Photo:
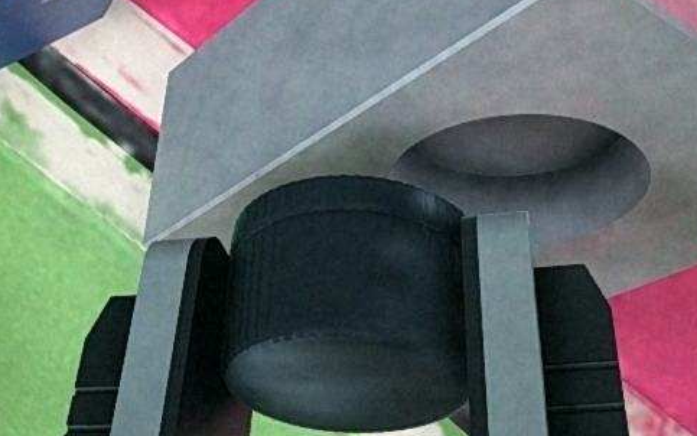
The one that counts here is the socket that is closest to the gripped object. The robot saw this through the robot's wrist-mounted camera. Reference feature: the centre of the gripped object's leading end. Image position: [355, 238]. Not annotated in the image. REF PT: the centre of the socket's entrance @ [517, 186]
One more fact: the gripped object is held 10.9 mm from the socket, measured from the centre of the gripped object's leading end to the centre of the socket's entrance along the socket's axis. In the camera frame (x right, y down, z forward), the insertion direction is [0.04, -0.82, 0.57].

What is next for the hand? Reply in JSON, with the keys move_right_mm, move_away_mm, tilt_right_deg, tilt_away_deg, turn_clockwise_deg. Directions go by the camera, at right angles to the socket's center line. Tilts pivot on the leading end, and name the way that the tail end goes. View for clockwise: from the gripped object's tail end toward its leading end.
{"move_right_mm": 19.3, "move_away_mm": 7.4, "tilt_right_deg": 0, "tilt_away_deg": 3, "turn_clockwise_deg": 0}

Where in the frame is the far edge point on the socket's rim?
[511, 246]

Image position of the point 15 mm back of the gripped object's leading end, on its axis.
[351, 361]

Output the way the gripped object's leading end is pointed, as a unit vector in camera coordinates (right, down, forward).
[0.05, -0.79, 0.61]

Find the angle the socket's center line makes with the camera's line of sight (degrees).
60.1°

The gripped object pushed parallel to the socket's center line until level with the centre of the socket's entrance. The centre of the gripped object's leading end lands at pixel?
[357, 157]

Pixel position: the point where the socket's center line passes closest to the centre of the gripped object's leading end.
[522, 266]

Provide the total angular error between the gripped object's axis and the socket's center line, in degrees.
2.8°
